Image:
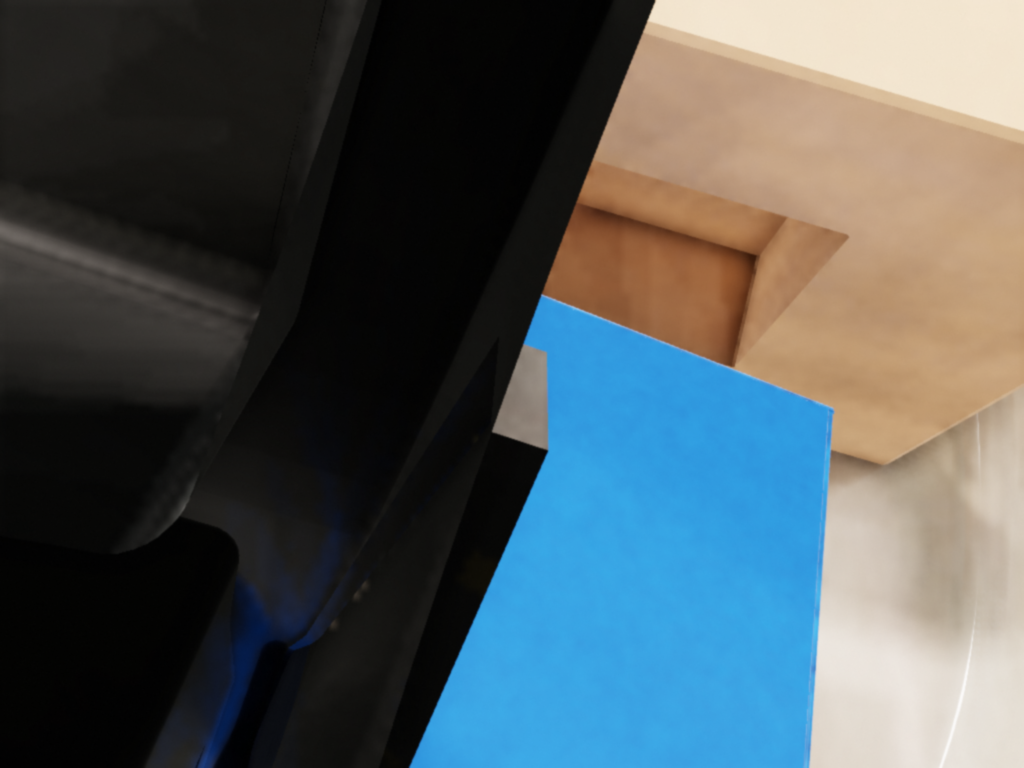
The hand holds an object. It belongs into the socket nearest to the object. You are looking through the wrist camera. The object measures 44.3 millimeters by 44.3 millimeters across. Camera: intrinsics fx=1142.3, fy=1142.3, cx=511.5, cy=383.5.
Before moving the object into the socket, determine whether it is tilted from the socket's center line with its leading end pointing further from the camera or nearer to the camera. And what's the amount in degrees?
Further, 12°
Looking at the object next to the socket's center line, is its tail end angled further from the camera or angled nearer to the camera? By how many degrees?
Nearer, 12°
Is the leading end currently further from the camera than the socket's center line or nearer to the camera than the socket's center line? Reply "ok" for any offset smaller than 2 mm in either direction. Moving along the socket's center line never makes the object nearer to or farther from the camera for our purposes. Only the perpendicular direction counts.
Nearer
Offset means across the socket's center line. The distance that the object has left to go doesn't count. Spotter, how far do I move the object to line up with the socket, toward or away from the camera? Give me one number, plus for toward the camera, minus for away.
-4.5 mm
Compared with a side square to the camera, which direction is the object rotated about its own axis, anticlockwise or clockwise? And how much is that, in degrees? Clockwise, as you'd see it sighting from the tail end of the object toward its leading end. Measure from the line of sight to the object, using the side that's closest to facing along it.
Clockwise, 17°
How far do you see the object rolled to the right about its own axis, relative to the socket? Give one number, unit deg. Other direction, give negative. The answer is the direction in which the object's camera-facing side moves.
12
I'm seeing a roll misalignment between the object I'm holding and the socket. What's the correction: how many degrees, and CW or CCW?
12° CCW
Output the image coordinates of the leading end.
x=559, y=421
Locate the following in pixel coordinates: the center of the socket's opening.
x=609, y=260
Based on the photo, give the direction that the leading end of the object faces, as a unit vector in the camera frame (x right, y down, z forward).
[0.20, -0.84, 0.50]
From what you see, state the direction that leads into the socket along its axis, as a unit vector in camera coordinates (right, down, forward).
[0.27, -0.91, 0.31]
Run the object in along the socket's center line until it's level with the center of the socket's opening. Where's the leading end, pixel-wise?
x=607, y=243
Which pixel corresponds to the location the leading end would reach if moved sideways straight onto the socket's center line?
x=562, y=433
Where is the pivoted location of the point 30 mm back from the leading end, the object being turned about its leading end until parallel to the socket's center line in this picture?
x=487, y=680
